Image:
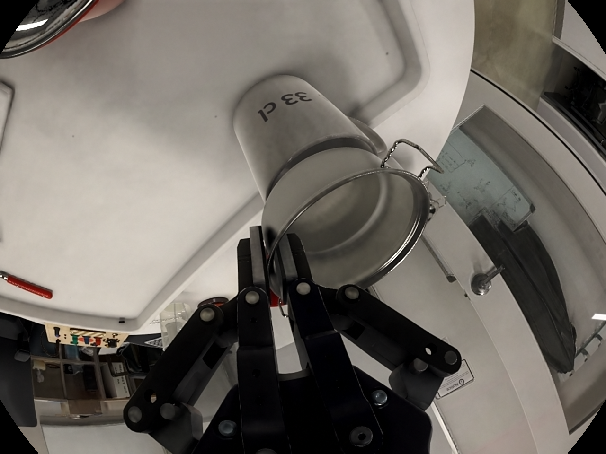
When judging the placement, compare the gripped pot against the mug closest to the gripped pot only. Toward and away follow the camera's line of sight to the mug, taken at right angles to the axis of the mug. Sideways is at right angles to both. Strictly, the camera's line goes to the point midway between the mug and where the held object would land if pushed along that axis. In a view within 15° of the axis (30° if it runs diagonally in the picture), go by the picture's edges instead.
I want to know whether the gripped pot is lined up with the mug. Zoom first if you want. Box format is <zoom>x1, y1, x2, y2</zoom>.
<zoom>150, 90, 400, 340</zoom>
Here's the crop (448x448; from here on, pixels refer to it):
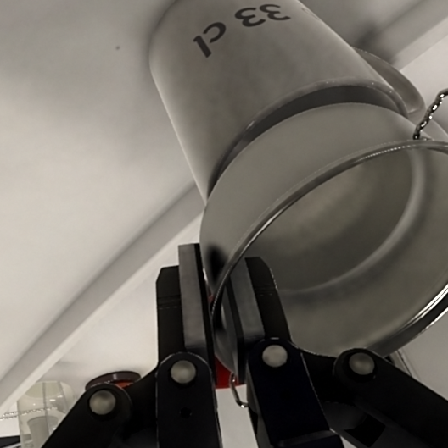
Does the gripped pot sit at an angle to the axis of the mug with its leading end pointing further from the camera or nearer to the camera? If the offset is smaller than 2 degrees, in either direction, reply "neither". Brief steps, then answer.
If it were straight, the gripped pot would be seen about 59° from end-on
It's seen about 47° from end-on
Its tail end leans 59 - 47 = 12° nearer to the camera, so its leading end points further from the camera
=> Further
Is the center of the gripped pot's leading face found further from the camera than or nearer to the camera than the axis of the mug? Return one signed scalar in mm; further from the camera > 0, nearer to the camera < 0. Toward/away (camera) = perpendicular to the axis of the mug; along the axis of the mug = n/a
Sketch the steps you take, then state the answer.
Leading end at [320, 213], mug at [316, 174]
Gap along the axis ≈ 11.5 mm
Pushed straight on, it lands at [306, 191]
Its miss has a component of 8.7 px further from the camera
Scale that way ≈ 1.6 px/mm
Offset = 8.7 / 1.6 = 5.4 mm
=> +5.4
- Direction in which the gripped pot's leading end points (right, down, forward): [-0.35, -0.65, 0.68]
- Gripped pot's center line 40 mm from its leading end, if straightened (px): [376, 307]
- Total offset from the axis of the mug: 8.3 mm
